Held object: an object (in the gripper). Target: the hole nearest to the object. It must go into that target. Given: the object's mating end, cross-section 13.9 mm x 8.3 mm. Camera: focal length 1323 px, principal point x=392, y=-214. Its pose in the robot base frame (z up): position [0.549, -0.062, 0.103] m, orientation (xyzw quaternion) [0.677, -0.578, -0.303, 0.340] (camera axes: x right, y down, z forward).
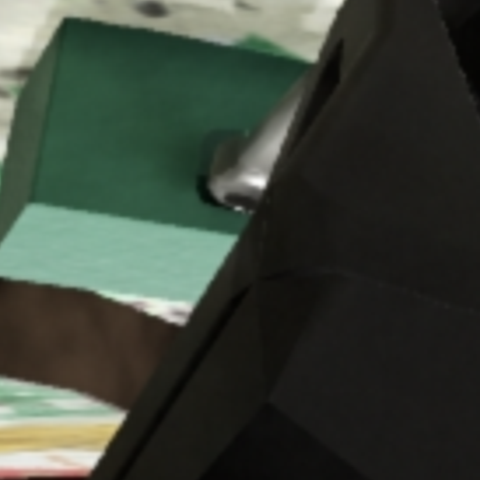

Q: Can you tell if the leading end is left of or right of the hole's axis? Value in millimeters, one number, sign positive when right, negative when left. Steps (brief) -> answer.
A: Leading end at x=240, y=189, hole at x=254, y=173
Gap along the axis ≈ 2.6 mm
Pushed straight in, it lands at x=235, y=194
Its miss has a component of 18.0 px left
Scale that way ≈ 5.74 px/mm
Offset = 18.0 / 5.74 = 3.1 mm
=> -3.1
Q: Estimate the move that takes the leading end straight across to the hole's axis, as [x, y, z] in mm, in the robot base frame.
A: [-0.8, -3.0, -4.0]
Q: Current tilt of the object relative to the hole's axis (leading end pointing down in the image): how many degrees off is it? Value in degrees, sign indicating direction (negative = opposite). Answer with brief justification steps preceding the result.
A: Leading end at x=240, y=189
10 mm back along its center line: x=260, y=169
If it were straight, that would be at x=260, y=170
The difference has a component of 1.1 px up in the image
At about 6.19 px/mm, that's 1.1 / 6.19 = 0.2 mm
Its back end leans asin(0.2 / 10) = 1° that way, so its leading end points down in the image
=> 1
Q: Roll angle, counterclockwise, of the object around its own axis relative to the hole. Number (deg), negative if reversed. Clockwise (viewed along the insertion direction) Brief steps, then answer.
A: Across its leading end, its midline runs from x=216, y=181 to x=263, y=197
Matched to the hole, that would run from x=215, y=185 to x=264, y=193
So it's rolled about 10° clockwise
=> -10
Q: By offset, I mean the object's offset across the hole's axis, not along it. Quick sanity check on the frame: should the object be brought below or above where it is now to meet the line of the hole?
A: Above
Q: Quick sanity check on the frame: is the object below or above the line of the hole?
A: Below
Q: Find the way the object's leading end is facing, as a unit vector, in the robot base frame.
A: [-0.96, 0.27, 0.02]
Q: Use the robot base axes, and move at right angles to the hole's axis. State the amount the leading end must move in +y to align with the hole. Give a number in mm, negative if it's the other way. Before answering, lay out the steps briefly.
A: Move right ≈ 3.1 mm, along [-0.27, -0.96, -0.02]
Move down in the image ≈ -3.9 mm, along [0.00, -0.02, 1.00]
y: 3.1 × -0.96 + -3.9 × -0.02 = -2.9 mm
=> -2.9
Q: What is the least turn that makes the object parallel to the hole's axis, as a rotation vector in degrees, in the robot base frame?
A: [0, -1, 0]
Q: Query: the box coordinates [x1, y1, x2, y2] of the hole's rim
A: [194, 123, 310, 223]
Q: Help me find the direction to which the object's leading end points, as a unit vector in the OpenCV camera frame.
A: [-0.41, 0.54, 0.73]
